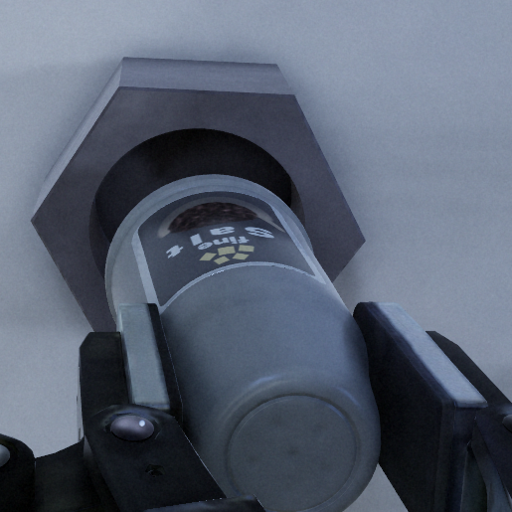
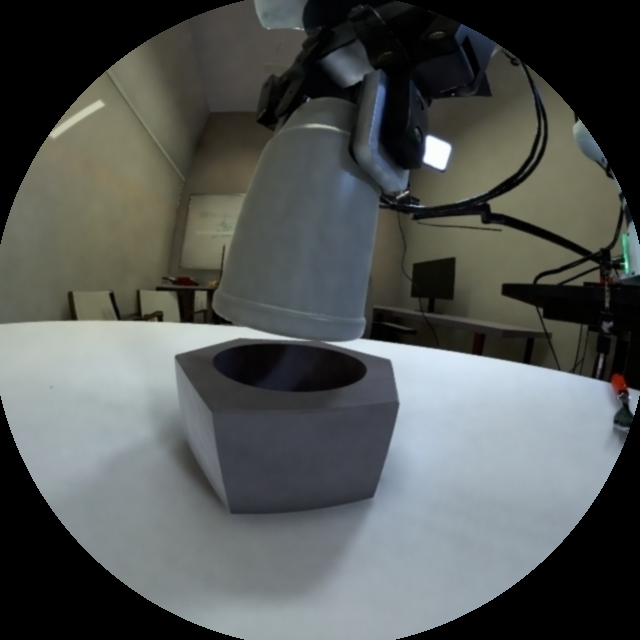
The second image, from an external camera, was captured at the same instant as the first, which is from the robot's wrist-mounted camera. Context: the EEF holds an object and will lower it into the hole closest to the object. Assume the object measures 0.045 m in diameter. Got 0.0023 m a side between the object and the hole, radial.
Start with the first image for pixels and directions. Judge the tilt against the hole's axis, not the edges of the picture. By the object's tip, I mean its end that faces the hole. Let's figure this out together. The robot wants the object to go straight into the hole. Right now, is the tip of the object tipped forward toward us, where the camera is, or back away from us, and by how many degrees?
Back away from us, 2 degrees.
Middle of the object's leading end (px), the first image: (207, 271)
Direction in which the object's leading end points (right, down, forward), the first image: [-0.04, -0.23, 0.97]

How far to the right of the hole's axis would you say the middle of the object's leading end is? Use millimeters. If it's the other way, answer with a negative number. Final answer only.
+1.5
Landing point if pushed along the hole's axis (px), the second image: (285, 363)
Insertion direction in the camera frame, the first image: [0.08, -0.28, 0.96]

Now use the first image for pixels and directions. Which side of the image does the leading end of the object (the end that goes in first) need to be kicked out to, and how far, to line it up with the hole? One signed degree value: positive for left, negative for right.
-7°
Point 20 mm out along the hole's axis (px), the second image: (294, 298)
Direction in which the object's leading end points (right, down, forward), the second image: [-0.20, 0.97, 0.14]

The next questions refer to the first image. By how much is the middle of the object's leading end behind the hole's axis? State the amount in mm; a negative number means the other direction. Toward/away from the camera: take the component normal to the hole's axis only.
+4.0

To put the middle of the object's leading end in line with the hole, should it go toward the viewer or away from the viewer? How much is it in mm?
Toward, 4.0 mm
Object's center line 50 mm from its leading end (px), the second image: (321, 166)
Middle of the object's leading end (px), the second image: (287, 320)
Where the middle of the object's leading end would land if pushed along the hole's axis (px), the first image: (204, 246)
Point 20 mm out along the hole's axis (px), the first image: (199, 268)
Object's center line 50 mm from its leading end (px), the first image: (259, 384)
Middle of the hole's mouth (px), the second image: (290, 360)
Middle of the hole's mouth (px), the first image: (196, 231)

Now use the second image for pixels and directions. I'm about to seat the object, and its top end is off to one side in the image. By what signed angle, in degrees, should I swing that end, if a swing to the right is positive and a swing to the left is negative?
-7°

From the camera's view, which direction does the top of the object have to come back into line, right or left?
Left

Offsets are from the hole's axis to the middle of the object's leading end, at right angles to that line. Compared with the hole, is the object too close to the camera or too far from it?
Too close

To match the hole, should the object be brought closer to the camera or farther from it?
Farther
